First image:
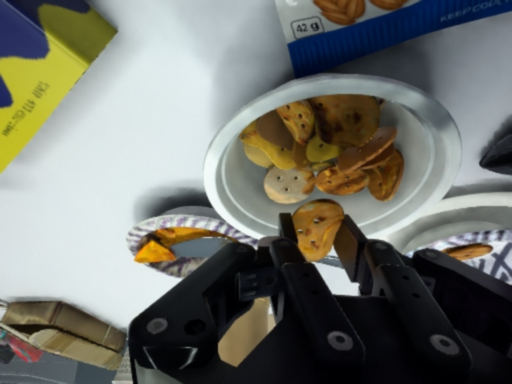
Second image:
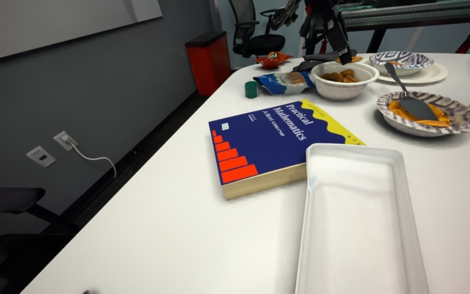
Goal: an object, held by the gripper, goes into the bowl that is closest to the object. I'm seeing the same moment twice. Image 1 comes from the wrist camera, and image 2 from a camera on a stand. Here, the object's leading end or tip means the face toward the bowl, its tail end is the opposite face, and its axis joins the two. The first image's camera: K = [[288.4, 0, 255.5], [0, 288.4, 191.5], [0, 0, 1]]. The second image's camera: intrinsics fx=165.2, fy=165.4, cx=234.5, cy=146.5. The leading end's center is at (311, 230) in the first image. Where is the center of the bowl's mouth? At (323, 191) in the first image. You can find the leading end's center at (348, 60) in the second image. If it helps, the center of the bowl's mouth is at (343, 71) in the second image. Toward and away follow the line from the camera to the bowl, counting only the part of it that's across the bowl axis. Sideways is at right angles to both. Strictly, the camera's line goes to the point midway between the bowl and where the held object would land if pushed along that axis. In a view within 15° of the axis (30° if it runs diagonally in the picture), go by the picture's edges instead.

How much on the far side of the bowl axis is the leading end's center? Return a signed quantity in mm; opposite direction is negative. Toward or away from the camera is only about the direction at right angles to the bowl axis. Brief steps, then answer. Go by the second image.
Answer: The second image: leading end at (348, 60), bowl at (343, 71)
The first image: leading end at (311, 230), bowl at (323, 191)
Let g be the gap along the axis, d the offset away from the second image's camera, and s the offset to the right in the second image
s ≈ 3.2 mm
In the second image it looks 23.5 mm out along the axis: 0.94 g + 0.34 d = 23.5
In the first image it looks -10.1 mm across the axis (right is positive): 0.94 d - 0.35 s = -10.1
Solving: g = 28.5 mm, d = -9.6 mm
Answer: -9.6

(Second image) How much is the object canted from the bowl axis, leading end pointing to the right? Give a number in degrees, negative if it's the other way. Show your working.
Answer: Leading end at (348, 60)
10 mm back along its center line: (348, 56)
If it were straight, that would be at (349, 56)
The difference has a component of 0.5 px to the left
At about 0.48 px/mm, that's 0.5 / 0.48 = 1.0 mm
Its tail end leans asin(1.0 / 10) = 6° that way, so its leading end points to the right
Answer: 6

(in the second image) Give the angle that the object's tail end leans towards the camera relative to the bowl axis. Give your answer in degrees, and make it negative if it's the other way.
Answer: 6

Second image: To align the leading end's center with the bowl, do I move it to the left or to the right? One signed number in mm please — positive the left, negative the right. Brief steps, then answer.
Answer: Leading end at (348, 60), bowl at (343, 71)
Gap along the axis ≈ 28.6 mm
Pushed straight in, it lands at (344, 72)
Its miss has a component of 1.4 px to the right
Scale that way ≈ 0.44 px/mm
Offset = 1.4 / 0.44 = 3.2 mm
Answer: 3.2
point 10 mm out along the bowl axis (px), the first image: (325, 203)
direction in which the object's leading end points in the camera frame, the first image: [0.13, -0.68, 0.72]
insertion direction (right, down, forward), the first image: [0.04, -0.77, 0.63]
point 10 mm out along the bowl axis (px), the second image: (344, 67)
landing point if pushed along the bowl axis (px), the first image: (307, 193)

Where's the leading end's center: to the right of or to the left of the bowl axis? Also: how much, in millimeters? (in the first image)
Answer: 10.1 mm left

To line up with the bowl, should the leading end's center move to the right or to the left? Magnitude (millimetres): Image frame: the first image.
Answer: 10.1 mm right

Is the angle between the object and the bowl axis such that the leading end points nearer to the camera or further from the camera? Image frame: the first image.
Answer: further

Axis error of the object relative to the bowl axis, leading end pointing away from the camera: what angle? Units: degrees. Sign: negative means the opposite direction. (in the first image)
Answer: 8
